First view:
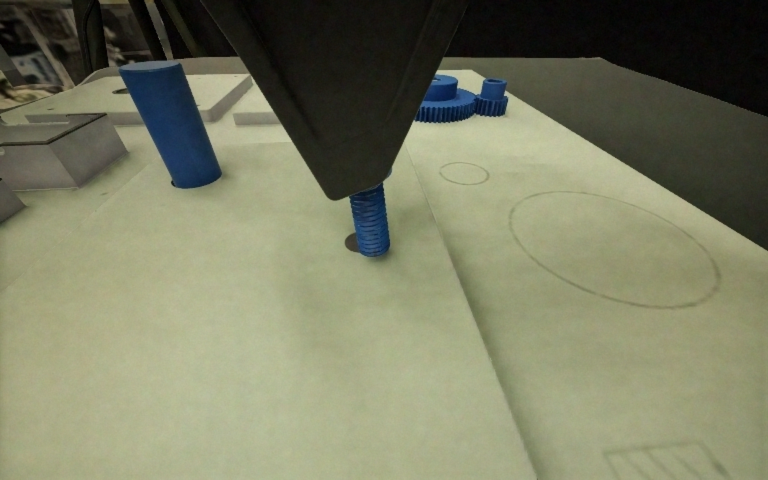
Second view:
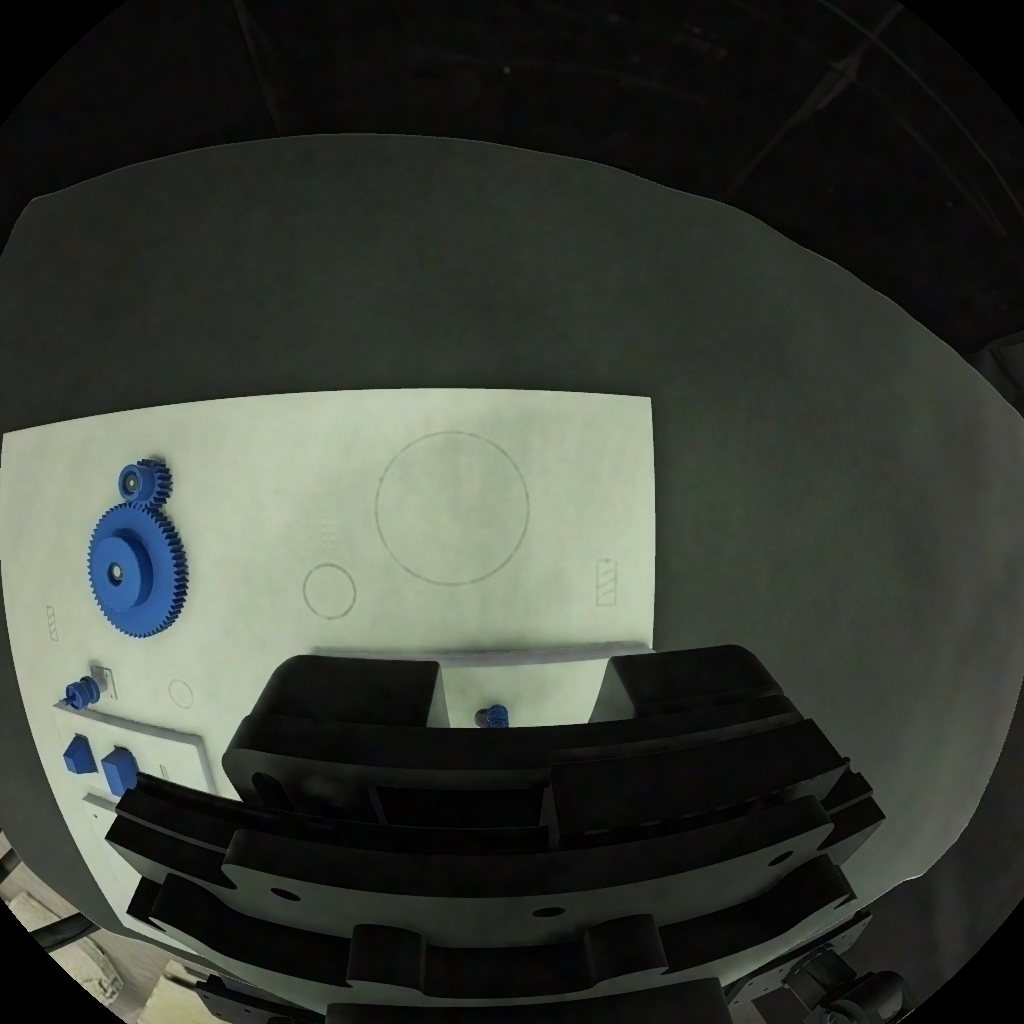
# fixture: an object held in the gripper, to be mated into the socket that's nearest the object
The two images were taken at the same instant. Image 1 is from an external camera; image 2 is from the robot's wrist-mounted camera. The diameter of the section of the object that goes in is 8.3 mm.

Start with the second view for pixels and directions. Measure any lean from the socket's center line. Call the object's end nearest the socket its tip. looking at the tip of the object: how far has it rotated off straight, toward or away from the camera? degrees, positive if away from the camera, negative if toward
-5°
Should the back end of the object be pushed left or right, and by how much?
Right, 5°
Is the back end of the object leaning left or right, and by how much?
Left, 5°
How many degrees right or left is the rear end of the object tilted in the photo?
5° left.
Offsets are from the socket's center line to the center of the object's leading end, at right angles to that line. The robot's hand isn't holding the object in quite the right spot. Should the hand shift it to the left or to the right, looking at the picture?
It should shift it to the left.
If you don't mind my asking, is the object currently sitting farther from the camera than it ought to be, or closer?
closer
